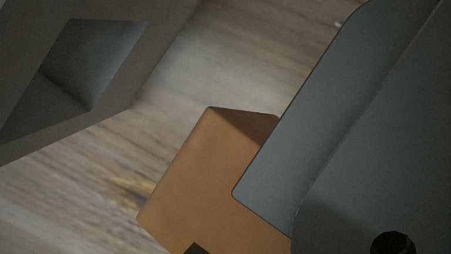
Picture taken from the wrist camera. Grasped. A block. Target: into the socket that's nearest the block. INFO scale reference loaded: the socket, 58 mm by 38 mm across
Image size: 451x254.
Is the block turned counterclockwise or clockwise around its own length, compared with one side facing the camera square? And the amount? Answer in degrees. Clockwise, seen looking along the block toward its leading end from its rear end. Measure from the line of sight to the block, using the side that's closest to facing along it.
Counterclockwise, 17°
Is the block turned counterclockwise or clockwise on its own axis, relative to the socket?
Clockwise
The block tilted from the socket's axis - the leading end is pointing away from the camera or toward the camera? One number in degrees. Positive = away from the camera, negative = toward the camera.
18
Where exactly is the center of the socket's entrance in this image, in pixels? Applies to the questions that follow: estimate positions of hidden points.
(82, 75)
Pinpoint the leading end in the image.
(213, 158)
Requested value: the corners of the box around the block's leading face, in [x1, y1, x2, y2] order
[131, 103, 274, 219]
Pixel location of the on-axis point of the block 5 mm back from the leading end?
(226, 169)
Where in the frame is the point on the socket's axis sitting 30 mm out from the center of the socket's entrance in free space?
(166, 139)
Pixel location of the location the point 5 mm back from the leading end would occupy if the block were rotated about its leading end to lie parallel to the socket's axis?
(227, 169)
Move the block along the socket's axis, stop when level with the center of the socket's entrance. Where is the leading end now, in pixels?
(91, 64)
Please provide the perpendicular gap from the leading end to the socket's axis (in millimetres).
4 mm
